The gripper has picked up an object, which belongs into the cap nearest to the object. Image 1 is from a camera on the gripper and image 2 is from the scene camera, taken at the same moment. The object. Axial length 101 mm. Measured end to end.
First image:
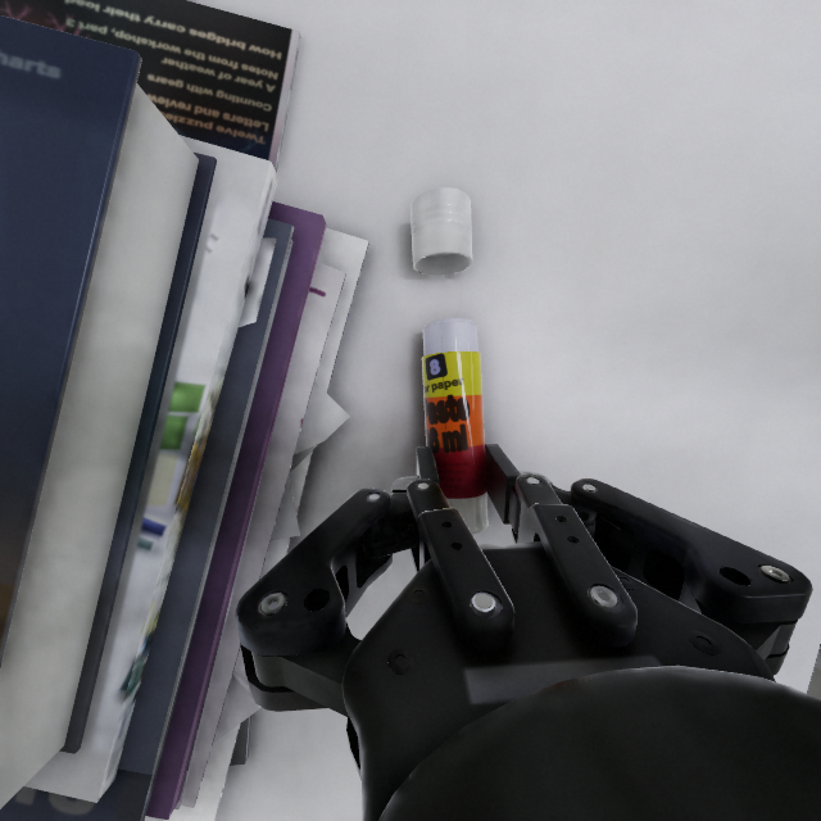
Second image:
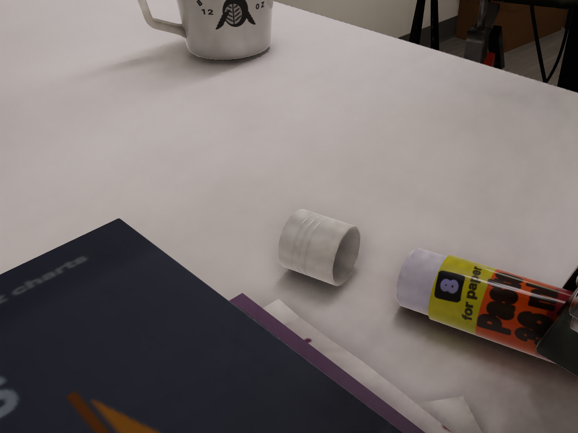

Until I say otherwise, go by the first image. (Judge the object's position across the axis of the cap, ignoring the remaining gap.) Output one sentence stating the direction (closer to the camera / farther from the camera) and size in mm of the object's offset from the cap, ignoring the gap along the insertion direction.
The object is 2.1 mm farther from the camera.

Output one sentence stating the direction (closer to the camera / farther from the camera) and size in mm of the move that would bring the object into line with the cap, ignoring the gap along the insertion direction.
Move it 2.1 mm closer to the camera.

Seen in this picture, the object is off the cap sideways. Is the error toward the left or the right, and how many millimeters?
Toward the right, 2.3 mm
